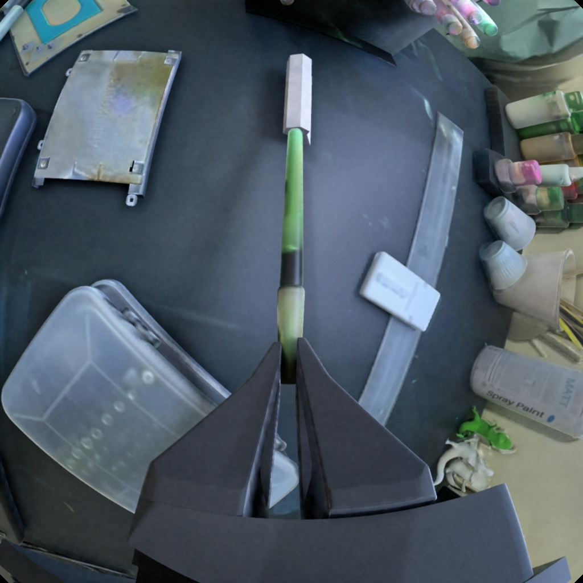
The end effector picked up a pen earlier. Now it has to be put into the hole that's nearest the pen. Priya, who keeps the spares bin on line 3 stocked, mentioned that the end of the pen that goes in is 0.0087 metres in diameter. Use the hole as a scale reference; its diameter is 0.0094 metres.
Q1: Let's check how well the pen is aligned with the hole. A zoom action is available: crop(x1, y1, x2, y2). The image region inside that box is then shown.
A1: crop(240, 100, 340, 200)
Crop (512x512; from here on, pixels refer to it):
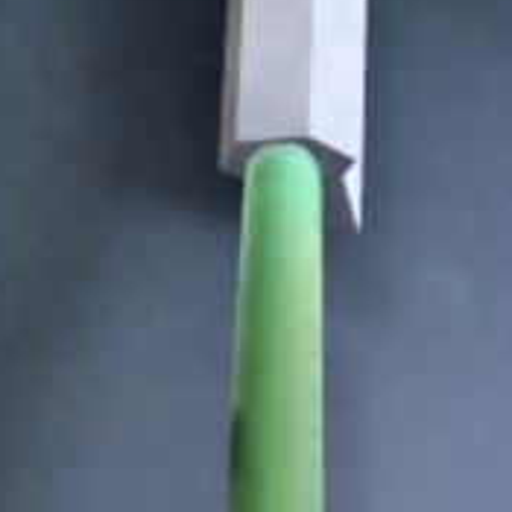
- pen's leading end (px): (283, 160)
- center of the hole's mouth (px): (288, 164)
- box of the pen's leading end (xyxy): [249, 137, 317, 182]
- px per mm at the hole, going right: 8.7
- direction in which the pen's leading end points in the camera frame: [0.03, -0.97, 0.23]
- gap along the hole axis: 3.5 mm
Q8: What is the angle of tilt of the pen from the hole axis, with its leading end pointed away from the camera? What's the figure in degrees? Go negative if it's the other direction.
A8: 20
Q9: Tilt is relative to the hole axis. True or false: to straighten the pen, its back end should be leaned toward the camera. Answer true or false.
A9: false
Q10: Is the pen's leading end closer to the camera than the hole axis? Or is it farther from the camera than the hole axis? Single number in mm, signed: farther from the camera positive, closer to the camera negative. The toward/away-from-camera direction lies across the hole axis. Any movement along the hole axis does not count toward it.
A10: -8.3
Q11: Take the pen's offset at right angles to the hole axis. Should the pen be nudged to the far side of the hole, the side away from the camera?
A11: Yes
